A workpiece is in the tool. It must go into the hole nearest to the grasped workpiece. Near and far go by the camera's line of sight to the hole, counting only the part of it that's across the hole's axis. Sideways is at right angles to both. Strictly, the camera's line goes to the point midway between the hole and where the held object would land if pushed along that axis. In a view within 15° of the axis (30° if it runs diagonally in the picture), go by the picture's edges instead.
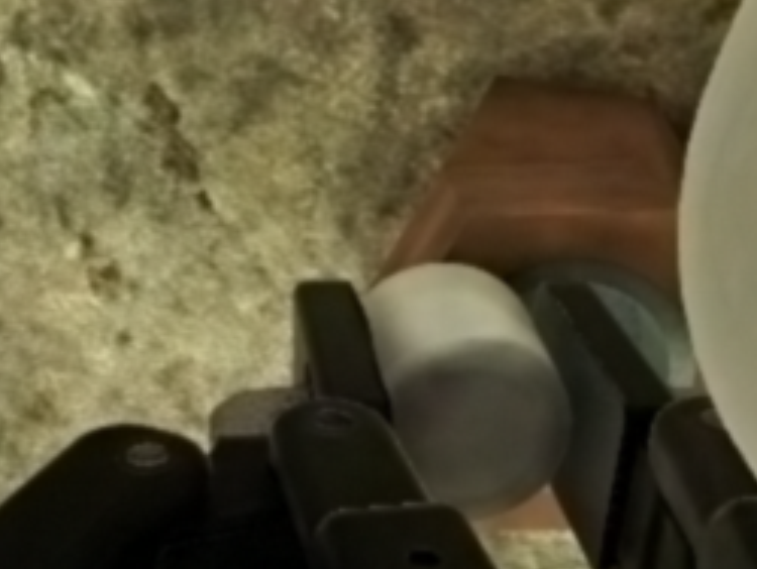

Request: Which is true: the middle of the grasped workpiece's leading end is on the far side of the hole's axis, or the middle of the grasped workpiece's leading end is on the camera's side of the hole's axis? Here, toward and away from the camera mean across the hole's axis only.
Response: camera's side

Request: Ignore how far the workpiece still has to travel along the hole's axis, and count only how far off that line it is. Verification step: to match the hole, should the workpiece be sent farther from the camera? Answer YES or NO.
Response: YES

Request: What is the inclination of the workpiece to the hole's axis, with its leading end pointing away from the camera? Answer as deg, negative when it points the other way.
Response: -4

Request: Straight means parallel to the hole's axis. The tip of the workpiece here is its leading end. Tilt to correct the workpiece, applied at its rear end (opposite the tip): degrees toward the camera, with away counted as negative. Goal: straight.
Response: 4°
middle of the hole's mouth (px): [563, 380]
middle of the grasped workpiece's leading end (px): [434, 353]
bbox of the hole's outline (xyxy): [458, 281, 669, 472]
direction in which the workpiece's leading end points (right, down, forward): [0.01, -0.46, 0.89]
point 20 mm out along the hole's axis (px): [598, 440]
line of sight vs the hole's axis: 27°
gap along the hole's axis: 9.0 mm
